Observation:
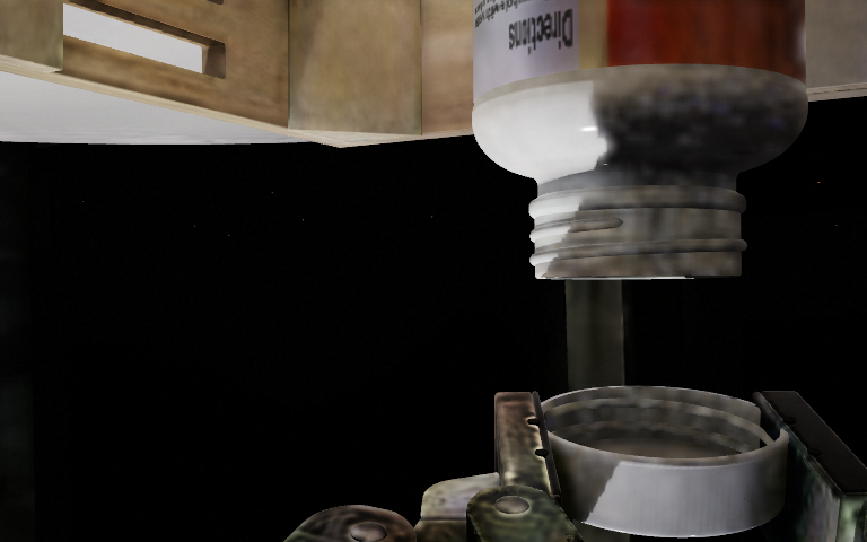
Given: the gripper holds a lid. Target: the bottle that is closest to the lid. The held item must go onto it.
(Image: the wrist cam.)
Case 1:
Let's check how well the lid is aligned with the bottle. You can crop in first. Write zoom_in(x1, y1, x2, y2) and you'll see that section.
zoom_in(327, 2, 867, 542)
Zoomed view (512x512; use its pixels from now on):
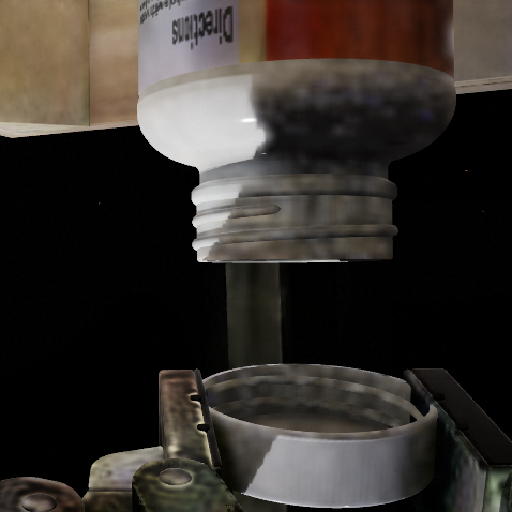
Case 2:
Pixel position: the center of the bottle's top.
(293, 261)
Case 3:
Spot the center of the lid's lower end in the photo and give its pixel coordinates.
(312, 394)
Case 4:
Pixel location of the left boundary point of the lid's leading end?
(193, 388)
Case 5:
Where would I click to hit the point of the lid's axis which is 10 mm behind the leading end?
(310, 452)
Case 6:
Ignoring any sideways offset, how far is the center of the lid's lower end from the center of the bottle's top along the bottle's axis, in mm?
22.7 mm
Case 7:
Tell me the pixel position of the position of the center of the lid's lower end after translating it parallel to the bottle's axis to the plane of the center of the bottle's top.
(310, 259)
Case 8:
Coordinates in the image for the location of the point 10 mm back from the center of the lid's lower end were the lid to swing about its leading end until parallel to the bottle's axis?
(312, 454)
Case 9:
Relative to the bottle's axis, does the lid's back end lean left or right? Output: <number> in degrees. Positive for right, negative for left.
-2
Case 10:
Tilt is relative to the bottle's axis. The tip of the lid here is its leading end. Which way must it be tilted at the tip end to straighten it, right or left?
left
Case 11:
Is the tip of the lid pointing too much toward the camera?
Yes
